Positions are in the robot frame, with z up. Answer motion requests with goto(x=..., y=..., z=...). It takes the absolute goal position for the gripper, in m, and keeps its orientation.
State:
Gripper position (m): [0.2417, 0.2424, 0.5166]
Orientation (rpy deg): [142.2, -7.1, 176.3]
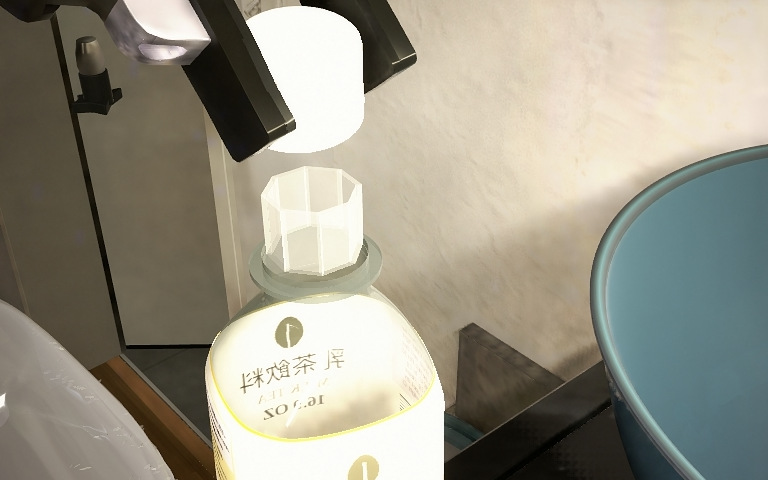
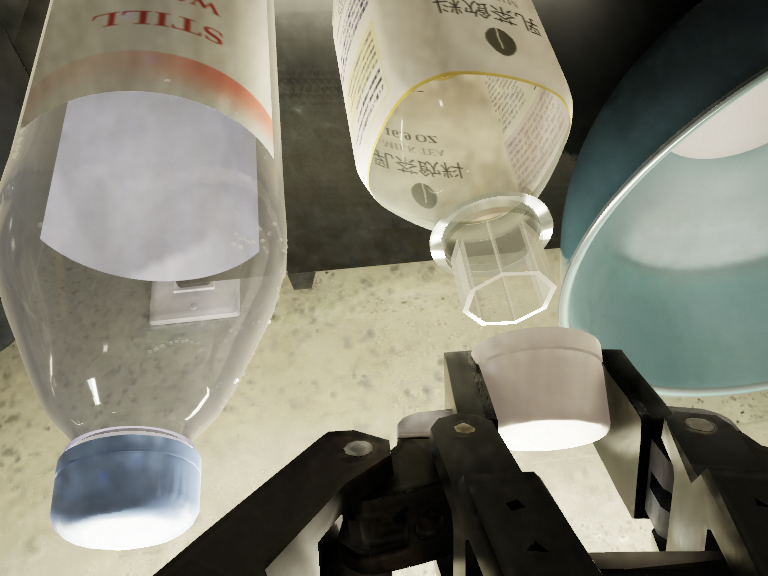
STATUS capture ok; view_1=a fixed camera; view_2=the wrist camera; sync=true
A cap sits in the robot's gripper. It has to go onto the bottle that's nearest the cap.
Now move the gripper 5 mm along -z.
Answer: goto(x=0.2417, y=0.2424, z=0.5116)

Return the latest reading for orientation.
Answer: [142.2, -7.1, 176.3]

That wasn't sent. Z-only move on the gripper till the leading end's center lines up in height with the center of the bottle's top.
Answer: goto(x=0.2417, y=0.2424, z=0.4987)
